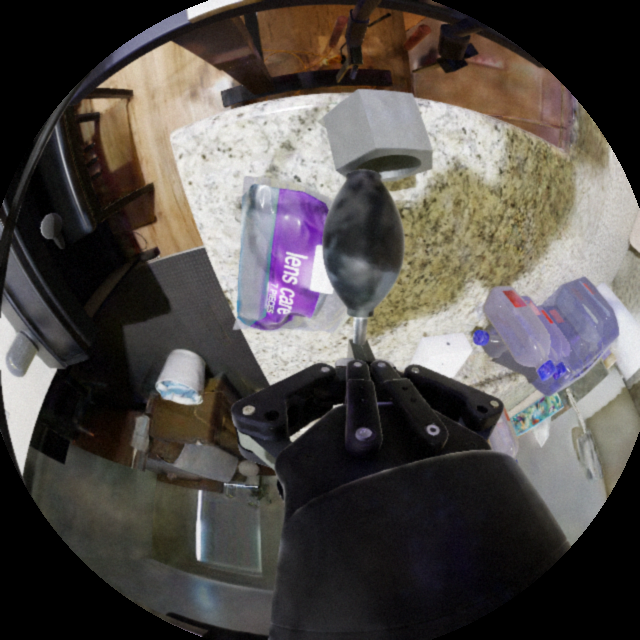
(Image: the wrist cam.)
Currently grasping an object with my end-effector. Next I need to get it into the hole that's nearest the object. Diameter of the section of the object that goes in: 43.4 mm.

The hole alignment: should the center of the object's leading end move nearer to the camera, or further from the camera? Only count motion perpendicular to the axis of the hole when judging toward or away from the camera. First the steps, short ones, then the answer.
Leading end at [363, 175], hole at [387, 168]
Gap along the axis ≈ 5.1 mm
Pushed straight in, it lands at [362, 169]
Its miss has a component of 3.3 px nearer to the camera
Scale that way ≈ 0.48 px/mm
Offset = 3.3 / 0.48 = 6.9 mm
Answer: Further
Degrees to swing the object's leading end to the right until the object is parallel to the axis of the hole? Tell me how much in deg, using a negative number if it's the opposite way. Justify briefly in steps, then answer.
Leading end at [363, 175]
50 mm back along its center line: [363, 247]
If it were straight, that would be at [377, 246]
The difference has a component of 12.6 px to the left
At about 1.51 px/mm, that's 12.6 / 1.51 = 8.3 mm
Its rear end leans asin(8.3 / 50) = 10° that way, so its leading end points to the right
Answer: -10
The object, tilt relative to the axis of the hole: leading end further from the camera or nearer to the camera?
Further
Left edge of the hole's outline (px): [354, 173]
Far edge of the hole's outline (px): [388, 178]
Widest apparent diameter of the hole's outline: 68 px
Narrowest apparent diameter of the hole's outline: 22 px
